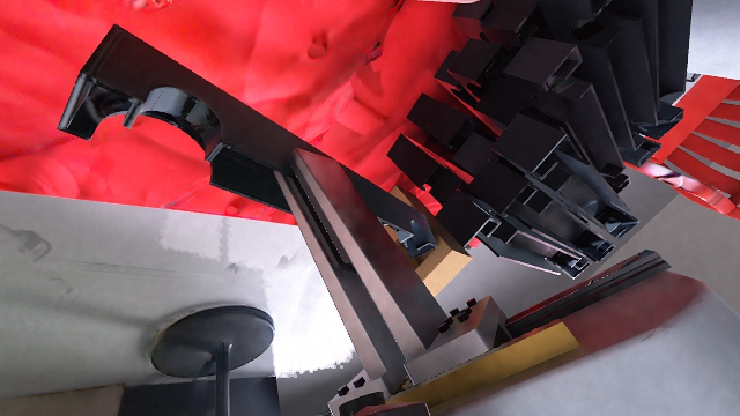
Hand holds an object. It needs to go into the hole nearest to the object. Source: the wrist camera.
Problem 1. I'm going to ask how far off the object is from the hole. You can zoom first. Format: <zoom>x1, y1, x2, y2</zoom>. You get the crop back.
<zoom>350, 180, 500, 330</zoom>
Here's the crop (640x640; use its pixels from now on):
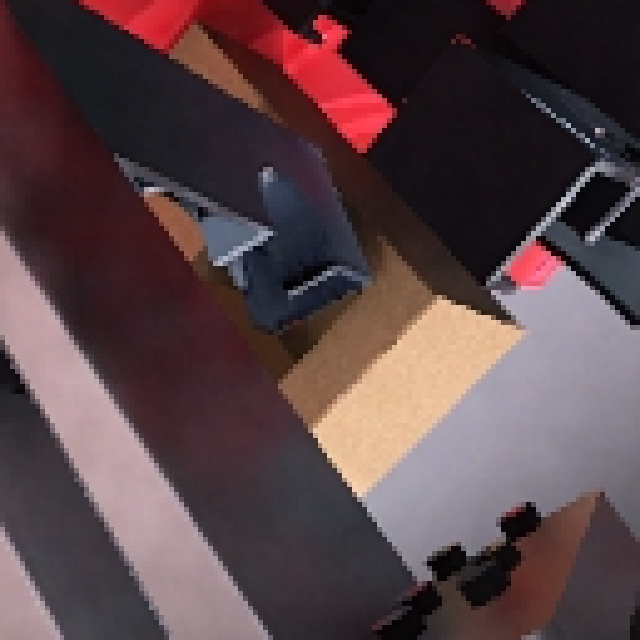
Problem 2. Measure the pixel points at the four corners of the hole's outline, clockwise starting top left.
(267,172), (363,292), (264,399), (181,272)
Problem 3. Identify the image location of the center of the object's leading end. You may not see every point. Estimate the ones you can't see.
(296,240)
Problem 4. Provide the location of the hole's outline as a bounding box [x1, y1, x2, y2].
[181, 172, 363, 399]
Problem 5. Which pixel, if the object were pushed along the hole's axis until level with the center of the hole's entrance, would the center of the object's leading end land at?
(306,244)
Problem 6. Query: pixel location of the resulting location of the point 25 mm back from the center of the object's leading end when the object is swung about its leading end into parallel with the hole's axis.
(209,206)
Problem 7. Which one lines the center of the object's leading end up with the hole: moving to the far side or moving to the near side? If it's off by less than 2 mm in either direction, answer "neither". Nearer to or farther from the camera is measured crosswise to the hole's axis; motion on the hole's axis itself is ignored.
Far side
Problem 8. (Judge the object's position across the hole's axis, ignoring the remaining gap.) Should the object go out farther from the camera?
Yes
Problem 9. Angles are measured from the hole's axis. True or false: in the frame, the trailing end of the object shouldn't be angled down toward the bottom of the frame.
False
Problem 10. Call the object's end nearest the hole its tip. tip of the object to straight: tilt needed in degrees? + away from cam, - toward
-6.9°
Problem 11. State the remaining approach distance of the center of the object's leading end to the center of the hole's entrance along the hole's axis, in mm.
3.0 mm
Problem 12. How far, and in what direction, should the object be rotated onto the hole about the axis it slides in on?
17.0 degrees counterclockwise
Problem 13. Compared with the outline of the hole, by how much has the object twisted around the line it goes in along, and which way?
Clockwise, 17.0°.
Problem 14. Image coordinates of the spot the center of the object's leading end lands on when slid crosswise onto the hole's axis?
(256,278)
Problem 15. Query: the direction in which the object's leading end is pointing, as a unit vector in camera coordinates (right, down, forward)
[0.63, 0.32, 0.71]
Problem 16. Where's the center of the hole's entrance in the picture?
(266,281)
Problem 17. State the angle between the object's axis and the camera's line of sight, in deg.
33.1
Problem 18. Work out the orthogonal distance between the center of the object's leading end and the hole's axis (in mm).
11.2
